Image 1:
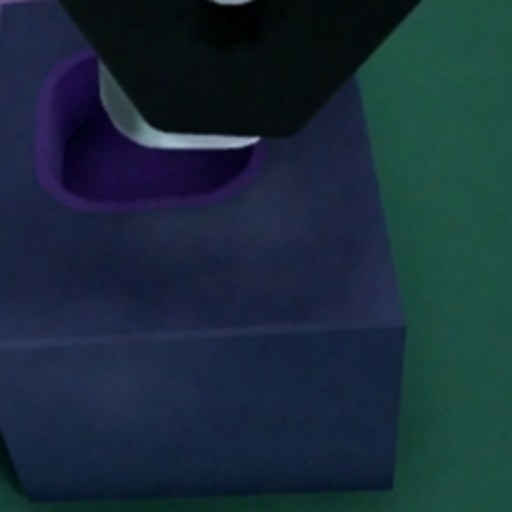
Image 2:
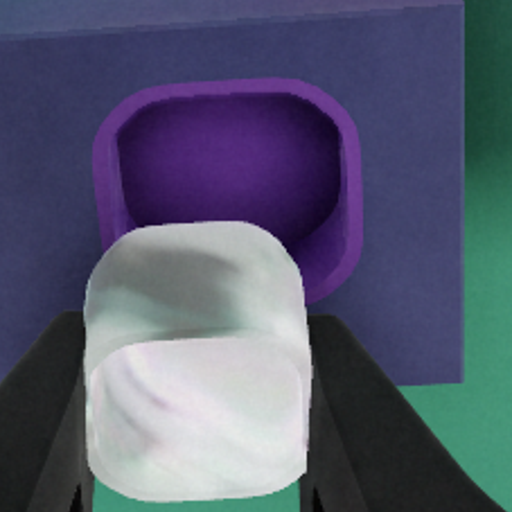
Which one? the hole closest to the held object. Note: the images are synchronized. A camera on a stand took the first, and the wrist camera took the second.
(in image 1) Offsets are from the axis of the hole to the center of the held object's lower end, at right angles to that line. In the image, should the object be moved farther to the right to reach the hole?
No
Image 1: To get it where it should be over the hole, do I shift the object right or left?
left
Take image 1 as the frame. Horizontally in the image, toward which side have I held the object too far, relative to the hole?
The right.
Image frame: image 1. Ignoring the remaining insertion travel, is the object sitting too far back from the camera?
No.
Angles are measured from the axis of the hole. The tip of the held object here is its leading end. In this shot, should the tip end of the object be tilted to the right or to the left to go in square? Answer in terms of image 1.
It should be tilted to the right.
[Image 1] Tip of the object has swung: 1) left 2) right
1
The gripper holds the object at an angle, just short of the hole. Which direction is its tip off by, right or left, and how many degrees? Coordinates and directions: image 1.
Left, 7.0 degrees
